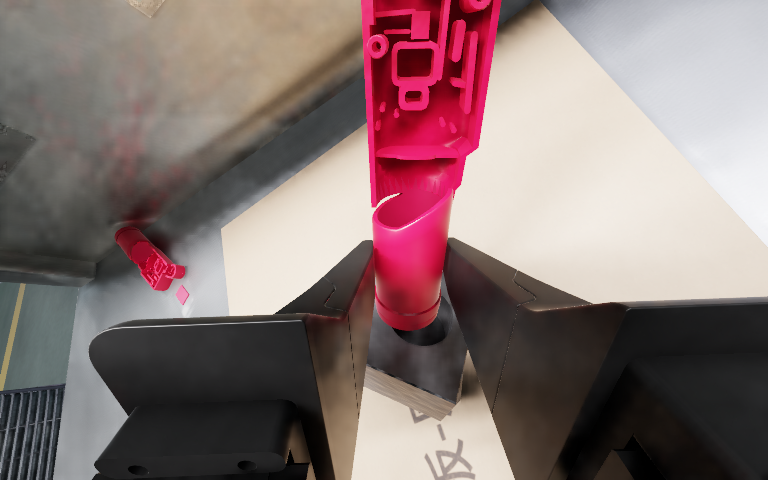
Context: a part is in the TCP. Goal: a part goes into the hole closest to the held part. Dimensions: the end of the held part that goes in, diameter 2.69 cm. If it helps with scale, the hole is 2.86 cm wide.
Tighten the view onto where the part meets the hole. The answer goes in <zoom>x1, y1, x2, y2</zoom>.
<zoom>190, 0, 590, 400</zoom>
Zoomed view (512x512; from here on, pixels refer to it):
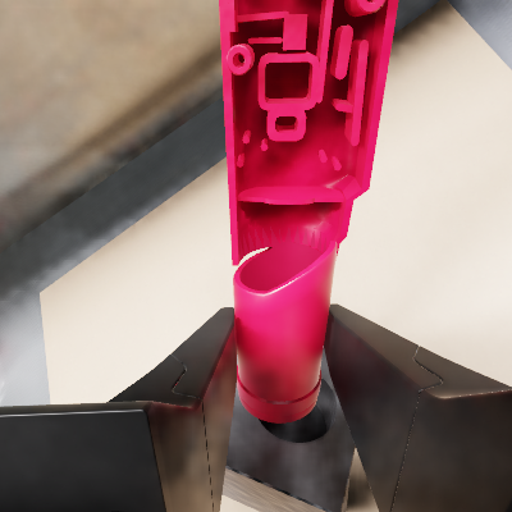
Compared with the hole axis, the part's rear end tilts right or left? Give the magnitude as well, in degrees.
left, 6 degrees
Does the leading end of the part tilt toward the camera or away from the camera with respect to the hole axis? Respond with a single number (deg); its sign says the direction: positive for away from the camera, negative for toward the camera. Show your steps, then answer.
Leading end at x=277, y=391
50 mm back along its center line: x=283, y=257
If it were straight, that would be at x=297, y=285
The difference has a component of 27.8 px away from the camera
At about 2.81 px/mm, that's 27.8 / 2.81 = 9.9 mm
Its rear end leans asin(9.9 / 50) = 11° that way, so its leading end points toward the camera
Answer: -11
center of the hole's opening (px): x=295, y=401
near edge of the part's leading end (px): x=268, y=423
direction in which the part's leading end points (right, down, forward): [0.02, 0.81, 0.59]
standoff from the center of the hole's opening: 6.1 mm
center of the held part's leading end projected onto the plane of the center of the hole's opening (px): x=276, y=400
